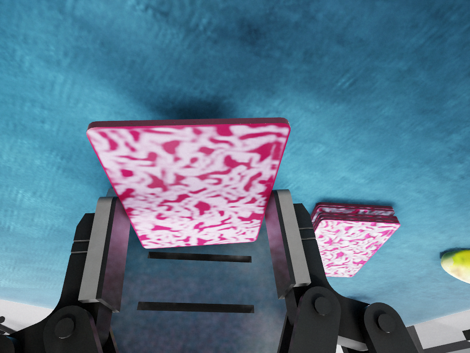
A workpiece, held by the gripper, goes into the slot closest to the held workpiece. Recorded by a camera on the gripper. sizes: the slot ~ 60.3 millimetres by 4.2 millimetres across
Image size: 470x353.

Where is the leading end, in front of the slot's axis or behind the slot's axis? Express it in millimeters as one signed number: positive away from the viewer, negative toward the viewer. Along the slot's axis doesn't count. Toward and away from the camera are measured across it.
-3.0
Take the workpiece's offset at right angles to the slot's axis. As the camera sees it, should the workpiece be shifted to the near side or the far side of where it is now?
the far side
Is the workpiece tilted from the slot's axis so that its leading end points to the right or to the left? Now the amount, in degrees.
3° right
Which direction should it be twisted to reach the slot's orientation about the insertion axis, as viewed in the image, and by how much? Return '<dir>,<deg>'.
clockwise,5
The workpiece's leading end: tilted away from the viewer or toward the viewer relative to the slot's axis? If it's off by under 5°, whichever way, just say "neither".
away
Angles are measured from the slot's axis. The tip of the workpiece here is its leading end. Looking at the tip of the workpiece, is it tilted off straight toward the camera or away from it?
Away
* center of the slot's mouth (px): [200, 257]
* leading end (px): [201, 243]
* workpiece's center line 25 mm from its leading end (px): [199, 222]
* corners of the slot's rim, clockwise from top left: [148, 251], [251, 256], [251, 262], [147, 258]
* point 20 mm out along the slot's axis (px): [201, 239]
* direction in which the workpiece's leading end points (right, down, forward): [-0.06, 0.57, 0.82]
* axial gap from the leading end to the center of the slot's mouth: 21.3 mm
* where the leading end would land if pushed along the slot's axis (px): [200, 261]
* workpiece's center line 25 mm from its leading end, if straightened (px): [202, 215]
